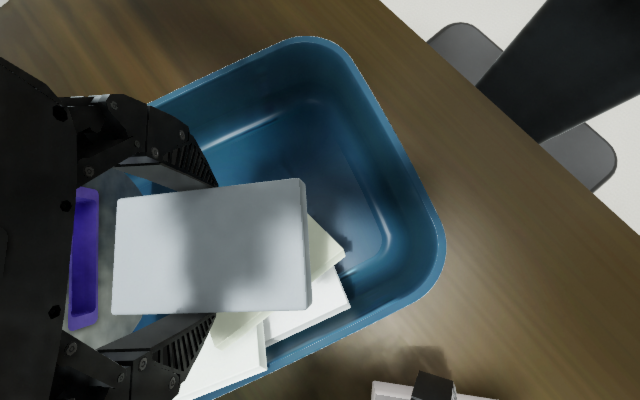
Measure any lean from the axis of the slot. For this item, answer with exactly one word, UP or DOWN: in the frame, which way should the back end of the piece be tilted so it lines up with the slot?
UP
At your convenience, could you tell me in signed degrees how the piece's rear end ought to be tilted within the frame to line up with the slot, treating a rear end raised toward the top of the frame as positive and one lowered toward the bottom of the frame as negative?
+2.6°
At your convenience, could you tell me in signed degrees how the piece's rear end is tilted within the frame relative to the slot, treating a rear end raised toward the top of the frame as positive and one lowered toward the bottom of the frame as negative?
-2.6°
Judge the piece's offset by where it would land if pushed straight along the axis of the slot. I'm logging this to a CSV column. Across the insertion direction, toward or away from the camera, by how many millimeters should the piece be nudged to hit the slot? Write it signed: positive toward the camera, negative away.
5
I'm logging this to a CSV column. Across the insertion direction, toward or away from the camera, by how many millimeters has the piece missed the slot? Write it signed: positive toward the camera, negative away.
-5
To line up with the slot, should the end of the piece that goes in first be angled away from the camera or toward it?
toward
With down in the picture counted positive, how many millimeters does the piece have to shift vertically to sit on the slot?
-3 mm
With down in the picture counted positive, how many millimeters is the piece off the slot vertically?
3 mm
